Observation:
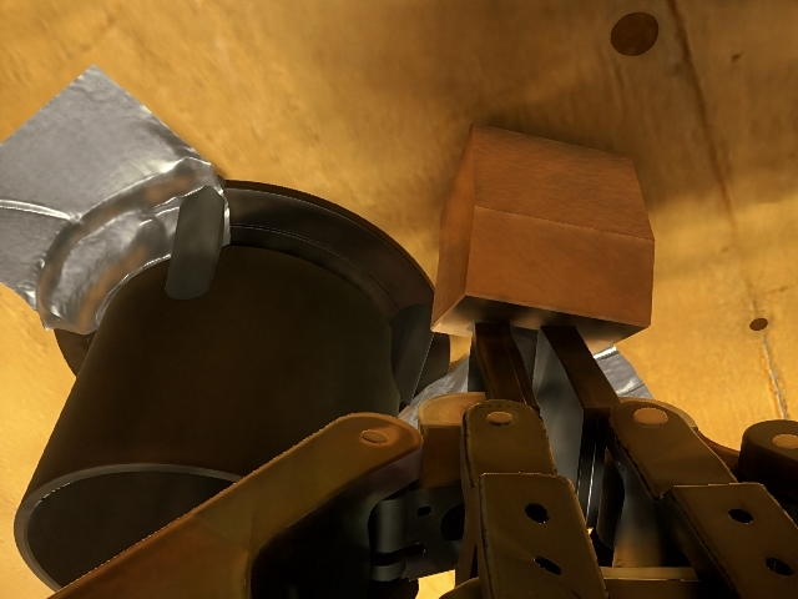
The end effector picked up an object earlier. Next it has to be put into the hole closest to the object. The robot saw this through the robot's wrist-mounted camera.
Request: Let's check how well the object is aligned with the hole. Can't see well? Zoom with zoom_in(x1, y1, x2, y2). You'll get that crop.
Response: zoom_in(440, 270, 590, 420)
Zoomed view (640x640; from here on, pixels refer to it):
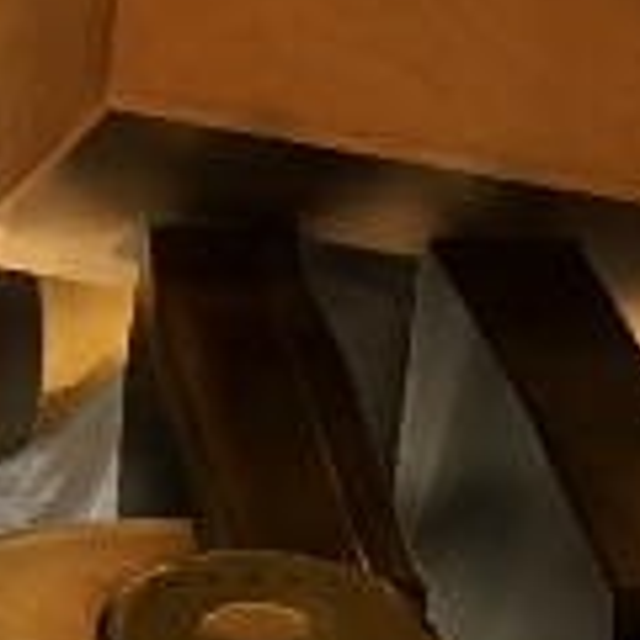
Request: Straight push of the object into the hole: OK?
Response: Not yet. Tilt the object's back end 6° to the left, pivoting on its leading end. Turn it 5° anticlockwise, as seen from its back end. Then slide it straight in.
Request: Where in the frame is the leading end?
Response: (315, 276)
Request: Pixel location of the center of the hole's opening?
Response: (306, 264)
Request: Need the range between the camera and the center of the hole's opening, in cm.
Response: 17.9 cm
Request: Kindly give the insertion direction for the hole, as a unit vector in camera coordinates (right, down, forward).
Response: [0.13, -0.95, 0.28]
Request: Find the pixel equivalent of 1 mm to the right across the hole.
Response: 20.8
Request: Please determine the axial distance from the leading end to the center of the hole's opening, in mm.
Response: 1 mm
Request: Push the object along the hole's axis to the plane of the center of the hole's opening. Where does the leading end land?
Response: (316, 265)
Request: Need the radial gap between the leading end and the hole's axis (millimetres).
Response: 0 mm
